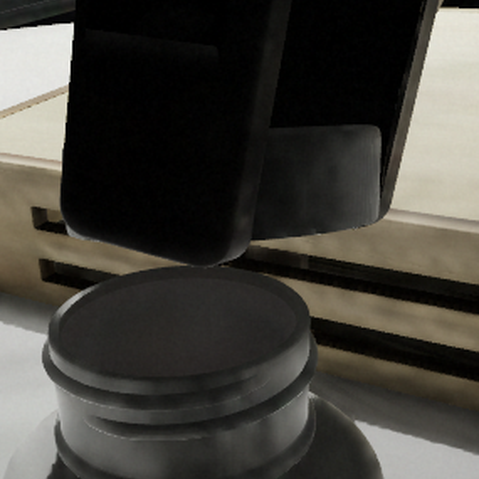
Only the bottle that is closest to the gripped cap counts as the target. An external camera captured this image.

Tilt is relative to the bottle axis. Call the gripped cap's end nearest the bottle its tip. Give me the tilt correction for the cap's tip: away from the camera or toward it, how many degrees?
Away from the camera, 14°
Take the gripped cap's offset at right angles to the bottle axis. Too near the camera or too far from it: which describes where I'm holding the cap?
Too far from it.
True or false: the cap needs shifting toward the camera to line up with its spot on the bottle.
True
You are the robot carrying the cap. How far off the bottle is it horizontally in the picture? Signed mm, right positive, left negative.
+6.2 mm
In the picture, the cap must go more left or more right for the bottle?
More left
